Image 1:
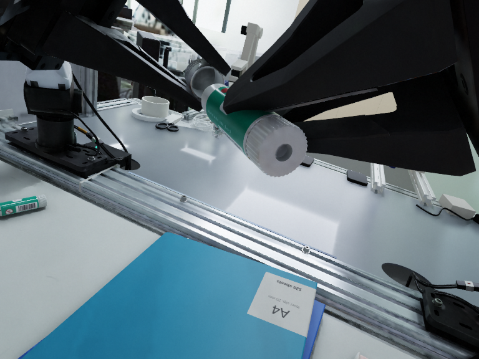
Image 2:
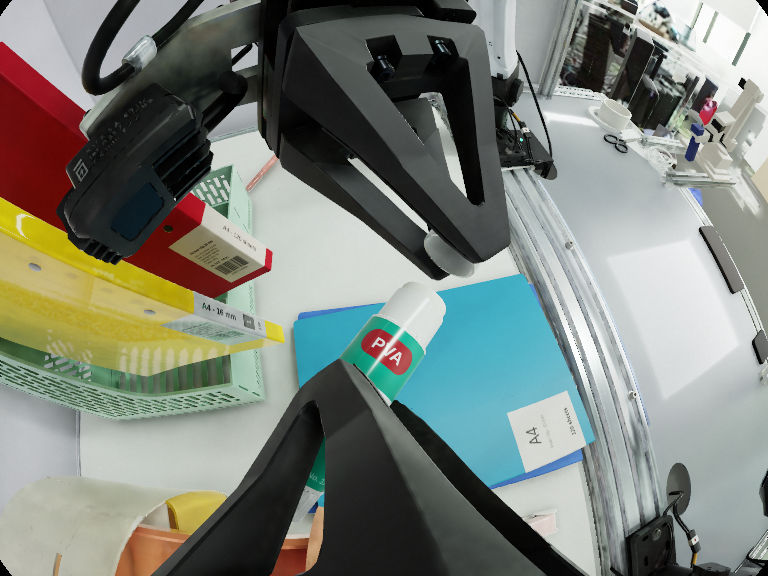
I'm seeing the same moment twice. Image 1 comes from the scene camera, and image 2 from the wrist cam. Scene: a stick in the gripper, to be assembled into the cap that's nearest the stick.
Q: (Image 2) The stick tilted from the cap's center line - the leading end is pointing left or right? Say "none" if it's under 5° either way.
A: none

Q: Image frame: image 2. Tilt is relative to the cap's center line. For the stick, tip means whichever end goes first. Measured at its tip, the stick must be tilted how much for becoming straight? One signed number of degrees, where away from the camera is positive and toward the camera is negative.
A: -5°

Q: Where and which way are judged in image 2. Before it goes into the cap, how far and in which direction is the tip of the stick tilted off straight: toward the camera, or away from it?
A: 5° away from the camera

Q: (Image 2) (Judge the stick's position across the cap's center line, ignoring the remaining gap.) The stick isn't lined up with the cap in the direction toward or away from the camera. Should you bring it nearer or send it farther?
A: Nearer
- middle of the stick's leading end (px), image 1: (215, 98)
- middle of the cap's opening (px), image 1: (207, 83)
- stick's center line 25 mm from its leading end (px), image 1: (231, 111)
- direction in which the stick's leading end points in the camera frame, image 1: [-0.37, -0.45, 0.81]
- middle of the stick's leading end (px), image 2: (425, 297)
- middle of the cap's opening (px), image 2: (448, 256)
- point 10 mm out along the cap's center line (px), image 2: (431, 278)
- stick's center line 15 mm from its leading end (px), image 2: (398, 334)
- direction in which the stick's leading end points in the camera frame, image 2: [0.57, -0.71, 0.40]
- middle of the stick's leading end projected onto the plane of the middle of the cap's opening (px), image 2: (450, 265)
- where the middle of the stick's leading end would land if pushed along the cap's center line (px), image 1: (208, 90)

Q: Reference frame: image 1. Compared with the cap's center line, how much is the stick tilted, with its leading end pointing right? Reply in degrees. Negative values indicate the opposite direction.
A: -4
